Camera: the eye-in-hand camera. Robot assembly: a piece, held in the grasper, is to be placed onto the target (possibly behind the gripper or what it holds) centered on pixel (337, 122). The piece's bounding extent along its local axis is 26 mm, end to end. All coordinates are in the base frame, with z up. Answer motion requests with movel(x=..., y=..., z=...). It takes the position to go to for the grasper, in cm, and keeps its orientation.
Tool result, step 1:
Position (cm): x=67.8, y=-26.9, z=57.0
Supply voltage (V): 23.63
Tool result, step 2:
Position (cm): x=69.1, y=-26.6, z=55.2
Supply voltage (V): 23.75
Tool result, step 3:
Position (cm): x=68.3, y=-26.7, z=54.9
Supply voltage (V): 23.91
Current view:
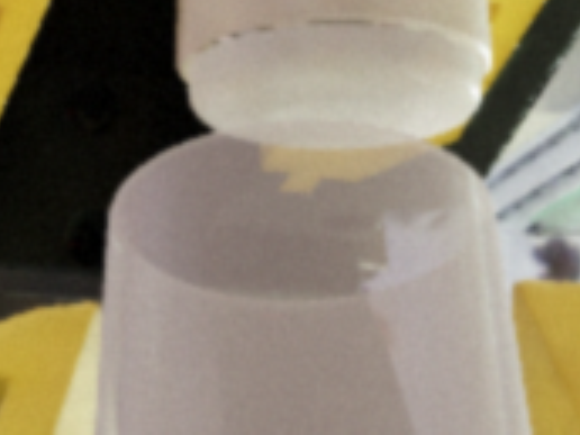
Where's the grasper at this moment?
x=68.3, y=-26.7, z=54.9
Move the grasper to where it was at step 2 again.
movel(x=69.1, y=-26.6, z=55.2)
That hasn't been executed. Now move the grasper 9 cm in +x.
movel(x=77.3, y=-26.7, z=54.9)
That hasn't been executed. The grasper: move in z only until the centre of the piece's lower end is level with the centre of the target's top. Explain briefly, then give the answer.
Now at x=68.3, y=-26.7, z=54.9
Move by x=0.0, y=0.0, z=-0.7
x: 68.3 + 0.0 = 68.3
y: -26.7 + 0.0 = -26.7
z: 54.9 - 0.7 = 54.2
=> movel(x=68.3, y=-26.7, z=54.2)
